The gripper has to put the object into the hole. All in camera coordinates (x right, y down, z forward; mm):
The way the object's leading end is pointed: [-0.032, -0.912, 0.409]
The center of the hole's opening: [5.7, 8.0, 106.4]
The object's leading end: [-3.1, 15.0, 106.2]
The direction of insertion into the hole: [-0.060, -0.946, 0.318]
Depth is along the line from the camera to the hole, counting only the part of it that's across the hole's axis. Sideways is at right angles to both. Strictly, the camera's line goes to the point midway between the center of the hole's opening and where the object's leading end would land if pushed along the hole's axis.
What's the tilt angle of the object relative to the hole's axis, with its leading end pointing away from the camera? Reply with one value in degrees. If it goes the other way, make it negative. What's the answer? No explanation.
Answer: 6

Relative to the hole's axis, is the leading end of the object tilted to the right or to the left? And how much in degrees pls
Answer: Right, 1°

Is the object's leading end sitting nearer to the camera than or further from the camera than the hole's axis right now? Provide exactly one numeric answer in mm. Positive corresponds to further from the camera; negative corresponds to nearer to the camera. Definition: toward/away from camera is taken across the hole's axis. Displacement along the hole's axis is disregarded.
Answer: 1.9

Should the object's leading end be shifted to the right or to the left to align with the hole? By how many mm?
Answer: Right, 9.2 mm
